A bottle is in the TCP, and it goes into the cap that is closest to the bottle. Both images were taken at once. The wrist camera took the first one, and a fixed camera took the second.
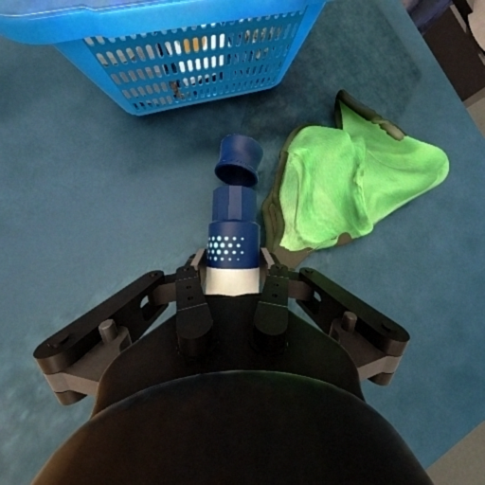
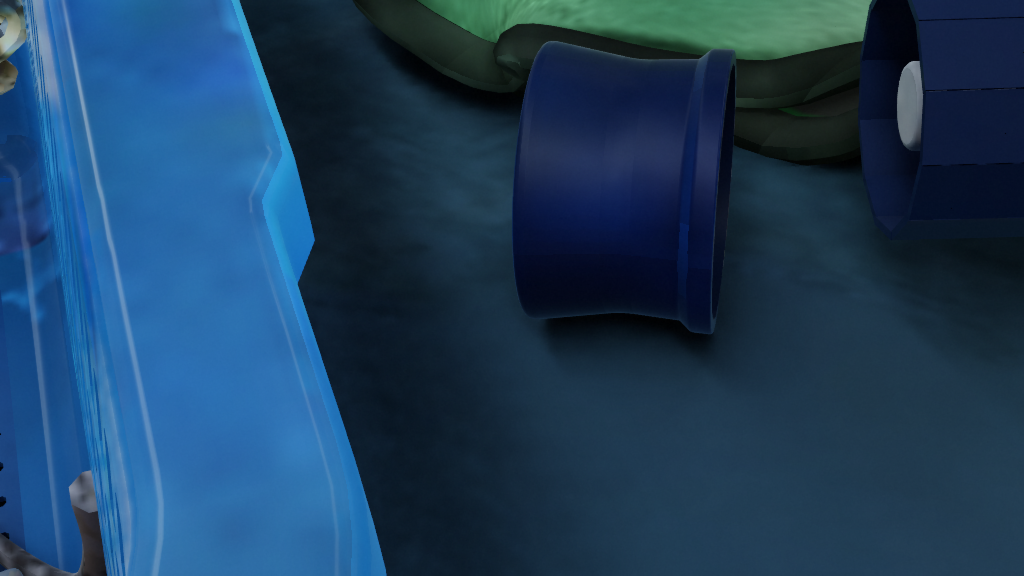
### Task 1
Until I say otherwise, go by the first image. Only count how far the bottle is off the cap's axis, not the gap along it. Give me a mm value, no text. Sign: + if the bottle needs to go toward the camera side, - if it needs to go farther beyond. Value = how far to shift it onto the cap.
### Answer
-17.7

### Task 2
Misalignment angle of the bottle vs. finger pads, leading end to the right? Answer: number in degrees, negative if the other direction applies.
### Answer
2

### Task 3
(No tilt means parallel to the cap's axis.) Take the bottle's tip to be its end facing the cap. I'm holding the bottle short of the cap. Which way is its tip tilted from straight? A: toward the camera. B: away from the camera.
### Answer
A

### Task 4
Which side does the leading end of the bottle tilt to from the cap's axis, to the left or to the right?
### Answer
Left

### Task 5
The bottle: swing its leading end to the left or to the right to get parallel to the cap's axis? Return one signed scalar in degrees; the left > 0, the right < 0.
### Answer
-11

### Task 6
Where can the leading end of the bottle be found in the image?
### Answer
[234, 193]

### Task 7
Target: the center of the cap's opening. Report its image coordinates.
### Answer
[236, 177]

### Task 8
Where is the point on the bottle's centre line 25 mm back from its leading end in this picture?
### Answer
[234, 219]

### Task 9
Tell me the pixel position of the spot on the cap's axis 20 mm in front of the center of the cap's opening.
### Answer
[232, 195]

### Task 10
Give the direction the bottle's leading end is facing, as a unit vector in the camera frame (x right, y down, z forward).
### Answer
[0.02, -1.00, 0.04]

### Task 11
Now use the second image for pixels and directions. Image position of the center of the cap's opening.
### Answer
[724, 193]

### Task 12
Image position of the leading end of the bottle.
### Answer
[887, 107]

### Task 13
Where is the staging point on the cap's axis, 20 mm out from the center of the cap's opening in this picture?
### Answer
[845, 201]

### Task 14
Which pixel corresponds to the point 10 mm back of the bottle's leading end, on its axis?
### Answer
[951, 105]

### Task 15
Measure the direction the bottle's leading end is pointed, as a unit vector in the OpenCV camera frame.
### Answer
[-1.00, 0.02, 0.02]

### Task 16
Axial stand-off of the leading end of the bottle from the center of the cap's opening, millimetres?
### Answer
24.8 mm

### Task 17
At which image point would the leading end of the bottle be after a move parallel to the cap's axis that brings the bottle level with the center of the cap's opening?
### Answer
[728, 98]

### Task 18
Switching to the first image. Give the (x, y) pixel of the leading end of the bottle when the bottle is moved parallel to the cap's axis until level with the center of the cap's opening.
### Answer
[240, 169]

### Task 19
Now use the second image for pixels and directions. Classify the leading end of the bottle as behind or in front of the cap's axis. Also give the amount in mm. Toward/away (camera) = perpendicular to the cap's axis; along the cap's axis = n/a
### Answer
9.0 mm in front

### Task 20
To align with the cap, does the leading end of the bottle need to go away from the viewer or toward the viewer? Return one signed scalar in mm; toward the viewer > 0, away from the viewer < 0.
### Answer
-9.0

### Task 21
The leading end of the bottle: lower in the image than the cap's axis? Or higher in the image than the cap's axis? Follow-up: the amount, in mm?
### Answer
15.4 mm higher

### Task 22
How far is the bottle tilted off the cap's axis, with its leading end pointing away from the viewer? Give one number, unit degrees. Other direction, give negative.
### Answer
-10
